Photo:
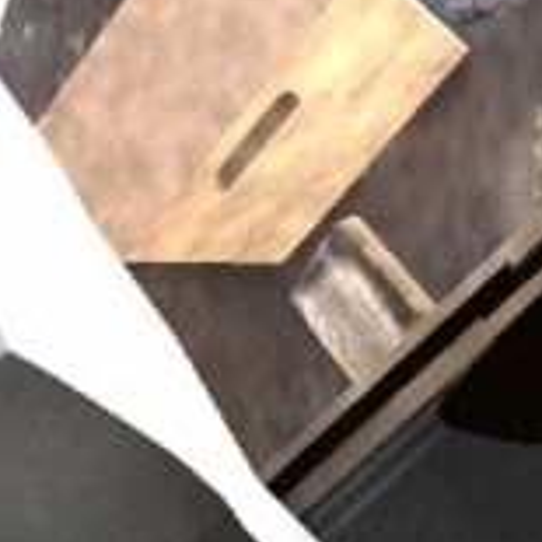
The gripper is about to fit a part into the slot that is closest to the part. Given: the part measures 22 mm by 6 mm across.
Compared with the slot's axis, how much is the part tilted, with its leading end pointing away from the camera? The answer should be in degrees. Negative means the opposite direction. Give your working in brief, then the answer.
If it were straight, the part would be seen about 70° from end-on
It's seen about 69° from end-on
Its back end leans 70 - 69 = 1° nearer to the camera, so its leading end points further from the camera
Final answer: 1
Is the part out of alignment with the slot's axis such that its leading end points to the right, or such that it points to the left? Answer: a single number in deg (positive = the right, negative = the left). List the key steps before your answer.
Leading end at (321, 259)
10 mm back along its center line: (356, 302)
If it were straight, that would be at (357, 301)
The difference has a component of 1.3 px to the left
At about 5.91 px/mm, that's 1.3 / 5.91 = 0.2 mm
Its back end leans asin(0.2 / 10) = 1° that way, so its leading end points to the right
Final answer: 1
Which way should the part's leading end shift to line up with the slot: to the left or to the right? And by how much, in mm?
right, 4.4 mm
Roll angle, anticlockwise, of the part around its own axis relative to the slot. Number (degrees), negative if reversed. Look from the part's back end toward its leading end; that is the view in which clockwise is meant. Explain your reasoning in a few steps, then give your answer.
Across its leading end, its midline runs from (297, 298) to (347, 216)
Matched to the slot, that would run from (281, 302) to (362, 214)
So it's rolled about 23° anticlockwise
Final answer: 23
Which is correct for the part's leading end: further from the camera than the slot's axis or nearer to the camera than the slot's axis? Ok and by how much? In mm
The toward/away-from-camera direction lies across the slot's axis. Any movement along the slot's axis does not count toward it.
further, 8.0 mm
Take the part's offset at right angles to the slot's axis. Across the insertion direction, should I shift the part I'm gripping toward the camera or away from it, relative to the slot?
I should shift it toward the camera.
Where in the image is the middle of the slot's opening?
(252, 143)
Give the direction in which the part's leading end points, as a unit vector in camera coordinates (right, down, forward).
[-0.62, -0.71, 0.32]
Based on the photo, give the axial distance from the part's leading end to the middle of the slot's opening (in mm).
21.5 mm
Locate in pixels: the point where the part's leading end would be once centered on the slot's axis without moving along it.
(329, 229)
